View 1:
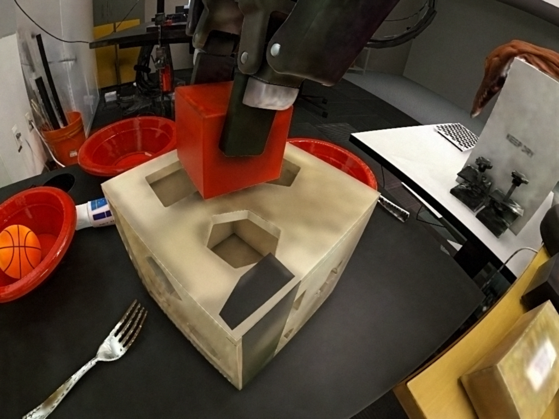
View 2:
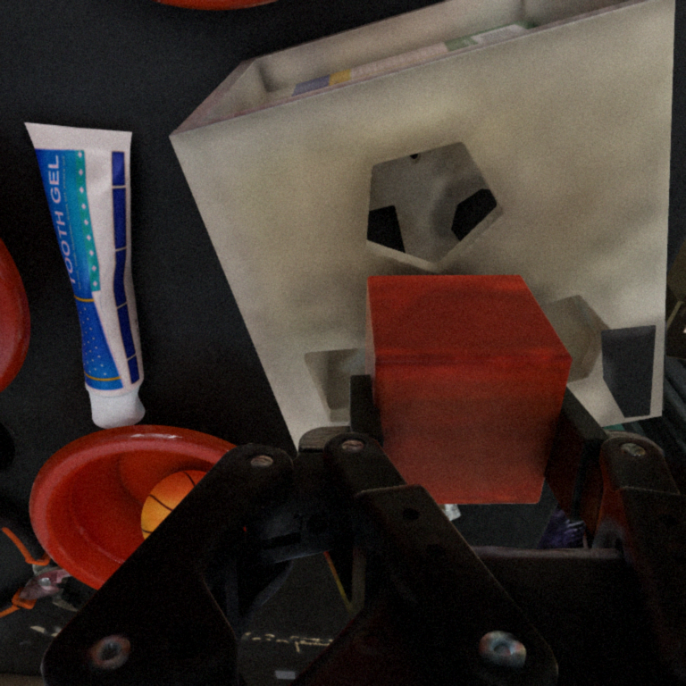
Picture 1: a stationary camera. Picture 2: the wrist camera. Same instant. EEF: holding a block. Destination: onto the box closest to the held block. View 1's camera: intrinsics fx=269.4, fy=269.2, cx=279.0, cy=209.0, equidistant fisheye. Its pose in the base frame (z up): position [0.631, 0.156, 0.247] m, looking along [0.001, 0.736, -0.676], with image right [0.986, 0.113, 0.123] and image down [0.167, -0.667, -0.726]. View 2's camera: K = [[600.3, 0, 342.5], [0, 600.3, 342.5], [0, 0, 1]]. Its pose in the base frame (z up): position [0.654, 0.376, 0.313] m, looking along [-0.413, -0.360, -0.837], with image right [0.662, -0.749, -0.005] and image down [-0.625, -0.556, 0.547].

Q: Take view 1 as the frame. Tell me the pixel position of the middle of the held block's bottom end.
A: (226,167)

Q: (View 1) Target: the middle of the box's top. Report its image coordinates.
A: (242,186)

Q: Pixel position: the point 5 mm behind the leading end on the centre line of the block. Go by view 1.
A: (226,160)

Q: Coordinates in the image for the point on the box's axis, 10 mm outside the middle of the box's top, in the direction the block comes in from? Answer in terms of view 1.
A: (242,173)

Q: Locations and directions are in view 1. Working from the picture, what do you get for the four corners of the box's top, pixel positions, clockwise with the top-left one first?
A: (100,184), (246,121), (382,192), (237,343)

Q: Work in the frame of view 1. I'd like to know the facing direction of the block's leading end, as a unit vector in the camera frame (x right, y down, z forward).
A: [-0.16, 0.73, 0.67]

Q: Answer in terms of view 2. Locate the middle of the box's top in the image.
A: (449,296)

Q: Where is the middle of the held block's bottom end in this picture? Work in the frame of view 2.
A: (437,342)

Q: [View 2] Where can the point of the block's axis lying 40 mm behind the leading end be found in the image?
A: (460,423)

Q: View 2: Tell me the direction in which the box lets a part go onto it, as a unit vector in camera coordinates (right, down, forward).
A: [0.00, -0.55, 0.84]

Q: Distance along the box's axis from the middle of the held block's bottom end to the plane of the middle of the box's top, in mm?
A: 14.5 mm

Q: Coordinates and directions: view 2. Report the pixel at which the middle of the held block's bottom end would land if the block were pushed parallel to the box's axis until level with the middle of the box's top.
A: (432,318)

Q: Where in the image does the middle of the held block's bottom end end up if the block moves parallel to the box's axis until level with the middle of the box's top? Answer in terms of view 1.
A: (226,186)

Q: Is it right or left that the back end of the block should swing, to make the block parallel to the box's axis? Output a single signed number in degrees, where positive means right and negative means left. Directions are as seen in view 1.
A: -2.0

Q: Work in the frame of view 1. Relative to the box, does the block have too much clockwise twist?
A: Yes.

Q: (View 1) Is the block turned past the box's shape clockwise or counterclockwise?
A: clockwise

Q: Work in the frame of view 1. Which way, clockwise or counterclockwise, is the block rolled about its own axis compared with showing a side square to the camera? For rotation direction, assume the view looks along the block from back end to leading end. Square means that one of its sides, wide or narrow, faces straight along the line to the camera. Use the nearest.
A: counterclockwise
